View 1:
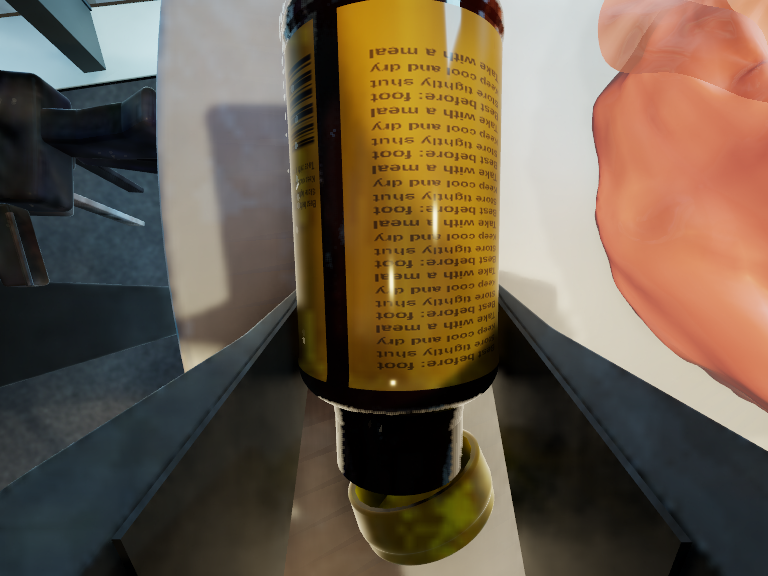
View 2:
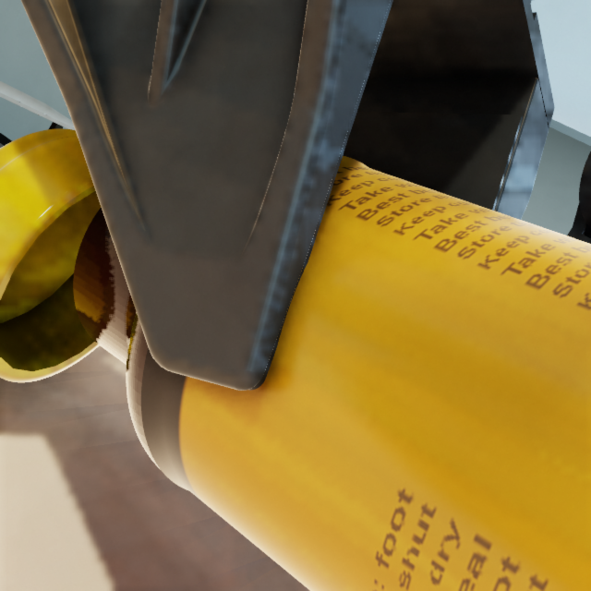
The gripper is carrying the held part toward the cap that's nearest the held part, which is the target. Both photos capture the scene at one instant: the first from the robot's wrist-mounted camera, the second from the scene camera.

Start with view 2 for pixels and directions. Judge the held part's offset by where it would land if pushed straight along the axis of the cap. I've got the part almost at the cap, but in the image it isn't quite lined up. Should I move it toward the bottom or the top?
bottom

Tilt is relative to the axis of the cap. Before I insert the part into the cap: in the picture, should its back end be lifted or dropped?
Dropped

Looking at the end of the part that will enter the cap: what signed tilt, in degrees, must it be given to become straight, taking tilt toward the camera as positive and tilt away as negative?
20°
